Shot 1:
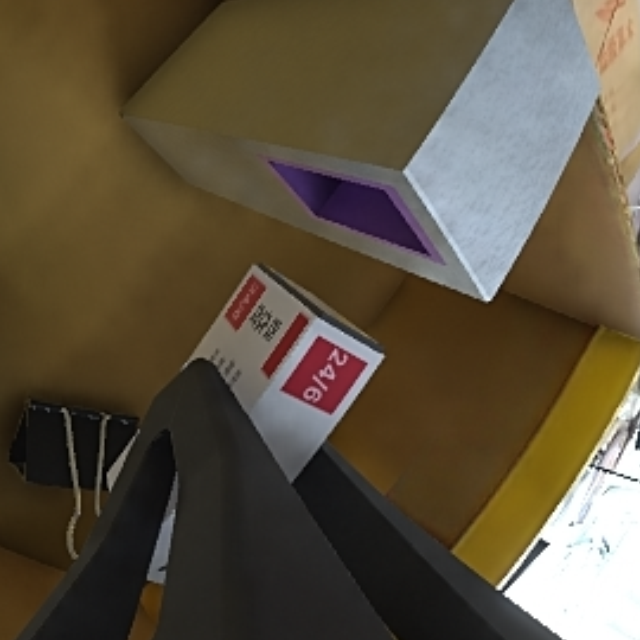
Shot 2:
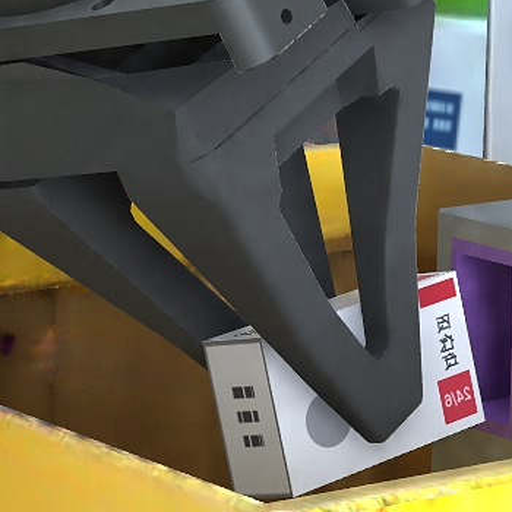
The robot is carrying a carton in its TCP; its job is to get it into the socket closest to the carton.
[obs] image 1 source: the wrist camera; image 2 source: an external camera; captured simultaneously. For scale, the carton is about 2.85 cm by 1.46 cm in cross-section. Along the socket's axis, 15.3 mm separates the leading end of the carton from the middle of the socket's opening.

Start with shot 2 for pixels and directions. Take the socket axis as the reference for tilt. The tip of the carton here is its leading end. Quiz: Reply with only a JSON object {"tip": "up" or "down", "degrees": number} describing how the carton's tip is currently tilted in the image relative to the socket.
{"tip": "up", "degrees": 8}
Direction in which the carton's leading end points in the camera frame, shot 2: [0.63, -0.21, 0.75]
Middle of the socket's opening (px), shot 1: (344, 205)
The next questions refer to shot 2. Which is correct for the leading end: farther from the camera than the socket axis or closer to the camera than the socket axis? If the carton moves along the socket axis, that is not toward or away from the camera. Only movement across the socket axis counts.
Closer
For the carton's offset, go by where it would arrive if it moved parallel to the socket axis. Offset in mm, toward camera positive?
7.0 mm
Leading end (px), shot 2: (444, 346)
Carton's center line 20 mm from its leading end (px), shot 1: (250, 396)
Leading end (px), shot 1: (316, 301)
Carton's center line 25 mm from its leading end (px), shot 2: (355, 379)
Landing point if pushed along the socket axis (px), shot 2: (506, 336)
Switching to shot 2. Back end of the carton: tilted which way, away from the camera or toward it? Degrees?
Toward the camera, 8°
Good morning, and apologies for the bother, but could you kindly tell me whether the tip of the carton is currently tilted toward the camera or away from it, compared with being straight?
Away
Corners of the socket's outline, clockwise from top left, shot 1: (266, 160), (384, 189), (431, 256), (315, 215)
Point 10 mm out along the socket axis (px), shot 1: (308, 251)
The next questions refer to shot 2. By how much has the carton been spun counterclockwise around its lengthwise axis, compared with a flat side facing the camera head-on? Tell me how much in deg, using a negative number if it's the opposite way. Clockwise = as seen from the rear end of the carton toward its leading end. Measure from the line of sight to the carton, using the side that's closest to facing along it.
-12
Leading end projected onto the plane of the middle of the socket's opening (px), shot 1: (369, 231)
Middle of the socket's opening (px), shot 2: (482, 338)
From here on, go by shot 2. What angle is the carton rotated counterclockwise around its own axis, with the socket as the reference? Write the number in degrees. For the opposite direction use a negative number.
12
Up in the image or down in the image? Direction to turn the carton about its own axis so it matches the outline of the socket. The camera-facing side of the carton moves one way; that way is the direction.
Down
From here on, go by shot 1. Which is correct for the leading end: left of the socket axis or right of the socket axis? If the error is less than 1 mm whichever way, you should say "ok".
Right
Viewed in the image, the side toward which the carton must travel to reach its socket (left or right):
Left
